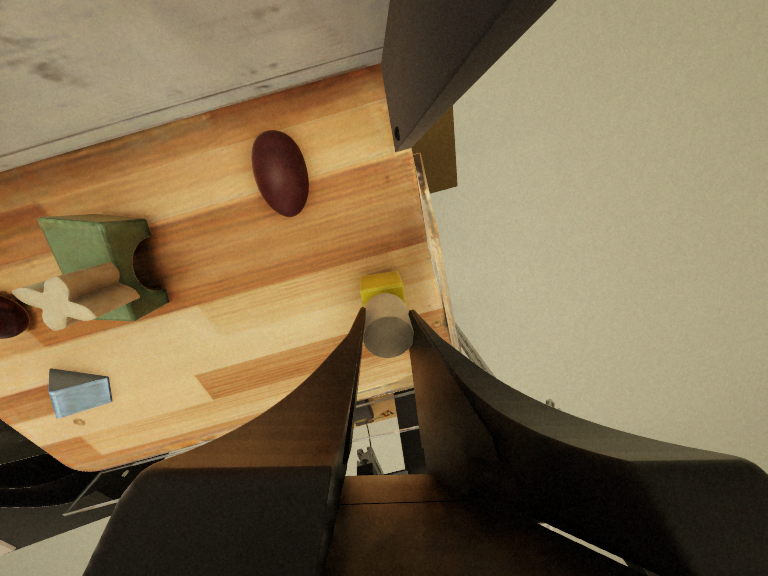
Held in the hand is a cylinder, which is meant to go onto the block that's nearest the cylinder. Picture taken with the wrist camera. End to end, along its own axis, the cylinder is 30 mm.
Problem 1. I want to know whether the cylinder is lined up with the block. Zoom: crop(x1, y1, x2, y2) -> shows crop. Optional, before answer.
crop(330, 270, 430, 370)
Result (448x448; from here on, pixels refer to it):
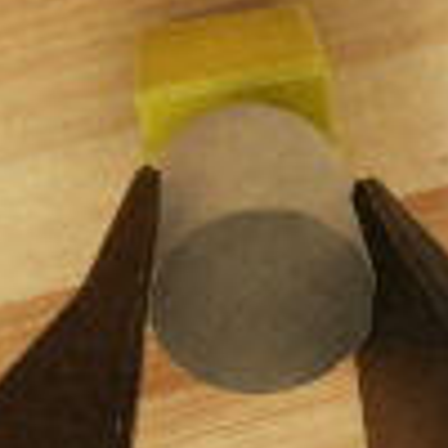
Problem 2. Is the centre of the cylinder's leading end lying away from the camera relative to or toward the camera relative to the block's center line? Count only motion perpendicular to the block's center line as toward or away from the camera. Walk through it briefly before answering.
Leading end at (246, 188), block at (244, 162)
Gap along the axis ≈ 2.4 mm
Pushed straight on, it lands at (245, 180)
Its miss has a component of 18.1 px away from the camera
Scale that way ≈ 5.79 px/mm
Offset = 18.1 / 5.79 = 3.1 mm
Answer: away
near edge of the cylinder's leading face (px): (229, 103)
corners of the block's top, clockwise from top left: (132, 96), (327, 61), (348, 223), (167, 256)
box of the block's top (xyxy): [132, 61, 348, 256]
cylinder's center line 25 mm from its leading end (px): (259, 283)
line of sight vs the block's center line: 27°
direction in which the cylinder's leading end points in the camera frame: [-0.06, -0.39, 0.92]
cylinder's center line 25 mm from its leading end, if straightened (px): (264, 281)
